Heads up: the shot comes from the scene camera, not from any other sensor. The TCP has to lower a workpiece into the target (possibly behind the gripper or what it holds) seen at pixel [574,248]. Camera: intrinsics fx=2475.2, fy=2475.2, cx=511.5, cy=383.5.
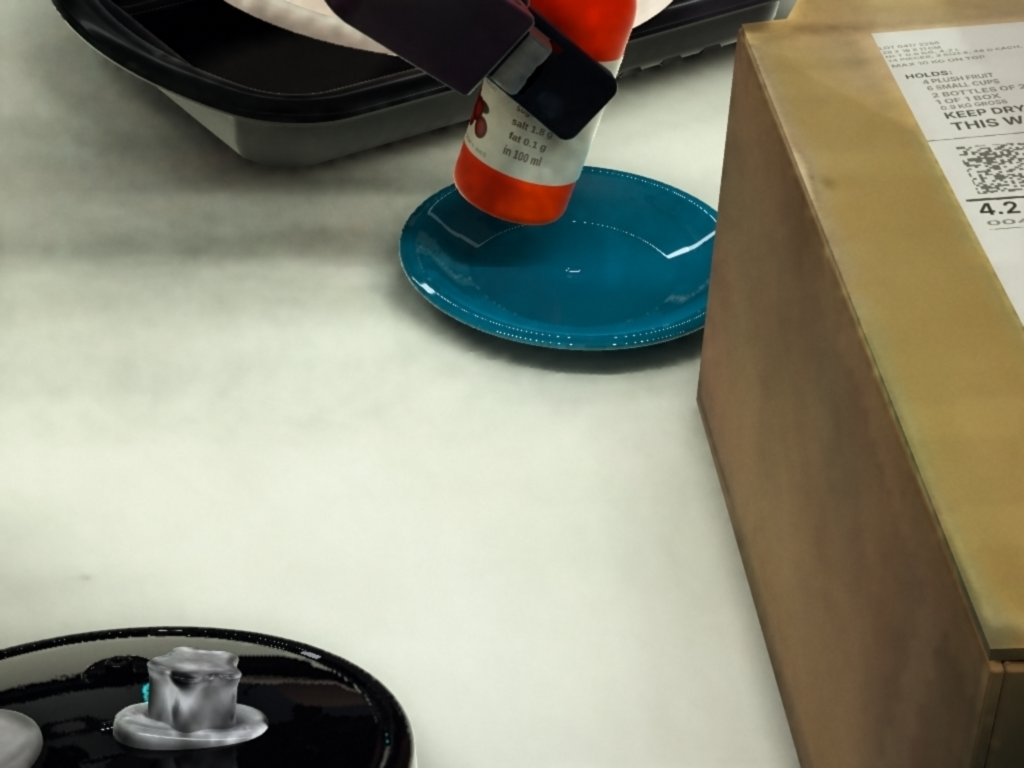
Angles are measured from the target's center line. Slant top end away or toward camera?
toward
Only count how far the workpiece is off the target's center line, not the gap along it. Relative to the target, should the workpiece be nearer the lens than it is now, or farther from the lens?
Nearer
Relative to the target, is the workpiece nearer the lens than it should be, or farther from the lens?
Farther
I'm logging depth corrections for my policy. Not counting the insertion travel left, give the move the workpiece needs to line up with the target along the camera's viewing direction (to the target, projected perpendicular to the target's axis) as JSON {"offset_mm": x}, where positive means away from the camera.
{"offset_mm": -10.5}
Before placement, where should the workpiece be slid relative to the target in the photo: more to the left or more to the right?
It should be slid more to the right.
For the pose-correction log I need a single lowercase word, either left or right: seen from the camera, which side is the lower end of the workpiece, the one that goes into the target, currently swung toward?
left
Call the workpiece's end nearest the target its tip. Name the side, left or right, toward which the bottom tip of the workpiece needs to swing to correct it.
right
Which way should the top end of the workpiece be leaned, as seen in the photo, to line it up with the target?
Left
